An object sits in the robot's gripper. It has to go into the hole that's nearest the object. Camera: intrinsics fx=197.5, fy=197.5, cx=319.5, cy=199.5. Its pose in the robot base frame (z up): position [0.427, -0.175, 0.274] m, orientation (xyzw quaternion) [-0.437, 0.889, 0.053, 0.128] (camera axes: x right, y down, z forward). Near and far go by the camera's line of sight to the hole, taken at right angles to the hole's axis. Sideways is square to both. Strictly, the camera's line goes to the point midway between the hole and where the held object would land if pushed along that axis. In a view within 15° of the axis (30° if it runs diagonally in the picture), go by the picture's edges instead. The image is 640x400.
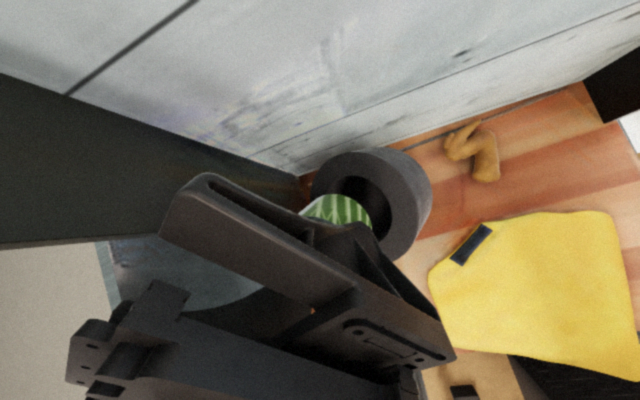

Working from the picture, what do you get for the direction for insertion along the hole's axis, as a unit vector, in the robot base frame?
[0.00, -0.48, -0.88]

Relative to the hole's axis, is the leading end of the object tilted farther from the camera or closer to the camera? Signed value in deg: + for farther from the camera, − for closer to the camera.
13

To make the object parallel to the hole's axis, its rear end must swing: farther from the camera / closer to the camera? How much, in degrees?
13° farther

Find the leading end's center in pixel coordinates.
(336, 227)

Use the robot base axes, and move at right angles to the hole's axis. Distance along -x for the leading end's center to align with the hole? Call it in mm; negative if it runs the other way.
-1.1

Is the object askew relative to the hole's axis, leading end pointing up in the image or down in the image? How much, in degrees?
11° up

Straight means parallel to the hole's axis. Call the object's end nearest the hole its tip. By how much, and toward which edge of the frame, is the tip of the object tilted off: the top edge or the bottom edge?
11° toward the top edge

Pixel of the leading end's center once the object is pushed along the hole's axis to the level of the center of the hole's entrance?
(344, 221)

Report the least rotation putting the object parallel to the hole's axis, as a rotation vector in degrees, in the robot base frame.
[-12, 10, -5]

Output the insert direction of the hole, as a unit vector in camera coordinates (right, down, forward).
[0.61, -0.28, 0.74]

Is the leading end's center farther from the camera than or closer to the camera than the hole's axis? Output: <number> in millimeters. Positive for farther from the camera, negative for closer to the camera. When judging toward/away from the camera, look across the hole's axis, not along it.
16.9

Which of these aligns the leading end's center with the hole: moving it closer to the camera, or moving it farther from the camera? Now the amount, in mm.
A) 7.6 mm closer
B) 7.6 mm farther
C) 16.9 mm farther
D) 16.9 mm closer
D

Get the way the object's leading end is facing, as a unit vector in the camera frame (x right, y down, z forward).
[0.35, -0.31, 0.88]

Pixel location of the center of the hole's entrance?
(354, 212)
